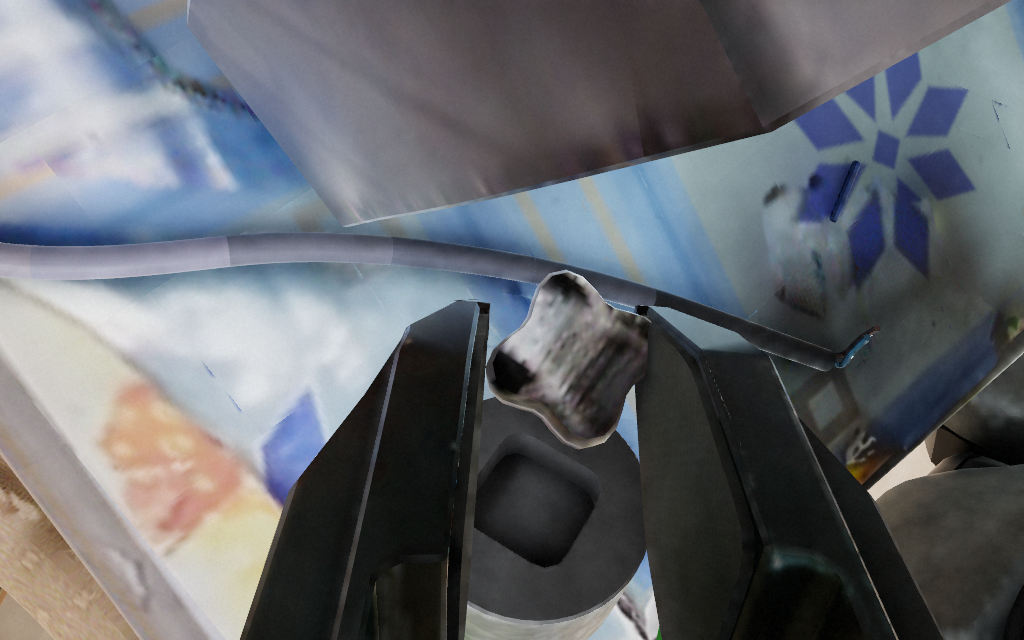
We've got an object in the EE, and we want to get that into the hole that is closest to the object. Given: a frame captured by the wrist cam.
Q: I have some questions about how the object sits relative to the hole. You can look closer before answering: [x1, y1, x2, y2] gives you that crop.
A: [260, 90, 750, 580]
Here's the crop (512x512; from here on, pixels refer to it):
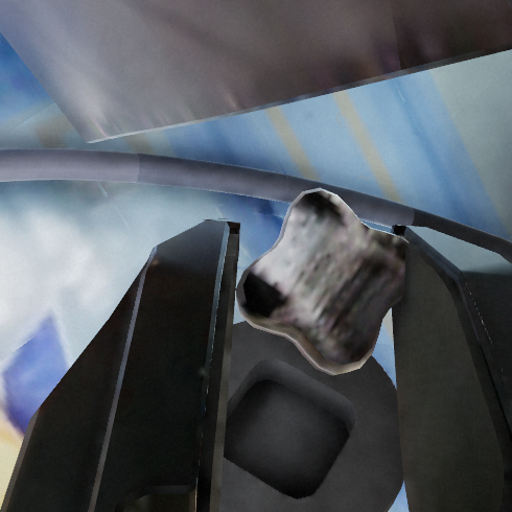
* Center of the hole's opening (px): (284, 424)
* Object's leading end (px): (321, 290)
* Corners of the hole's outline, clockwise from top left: (265, 349), (365, 408), (306, 509), (199, 441)
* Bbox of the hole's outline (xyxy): [199, 349, 365, 509]
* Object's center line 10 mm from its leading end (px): (330, 278)
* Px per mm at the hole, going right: 6.4
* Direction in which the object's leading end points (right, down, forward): [-0.03, 0.20, 0.98]
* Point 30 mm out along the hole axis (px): (309, 327)
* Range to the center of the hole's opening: 13.1 cm
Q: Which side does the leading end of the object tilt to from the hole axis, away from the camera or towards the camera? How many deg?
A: 25° away
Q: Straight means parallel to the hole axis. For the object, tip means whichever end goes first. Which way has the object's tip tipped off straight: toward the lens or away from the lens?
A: Away from the lens, by 25°.
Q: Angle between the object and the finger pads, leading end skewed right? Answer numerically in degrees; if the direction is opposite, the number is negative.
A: -1
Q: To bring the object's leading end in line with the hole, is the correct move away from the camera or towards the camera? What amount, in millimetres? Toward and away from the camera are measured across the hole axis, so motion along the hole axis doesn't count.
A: 7.3 mm towards
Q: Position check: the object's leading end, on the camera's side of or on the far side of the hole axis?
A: Far side
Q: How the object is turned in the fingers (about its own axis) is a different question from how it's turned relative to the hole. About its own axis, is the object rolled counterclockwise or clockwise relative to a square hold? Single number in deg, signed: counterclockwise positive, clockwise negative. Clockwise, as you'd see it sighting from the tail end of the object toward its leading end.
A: -31
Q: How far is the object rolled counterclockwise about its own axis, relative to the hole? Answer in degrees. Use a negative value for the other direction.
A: -1
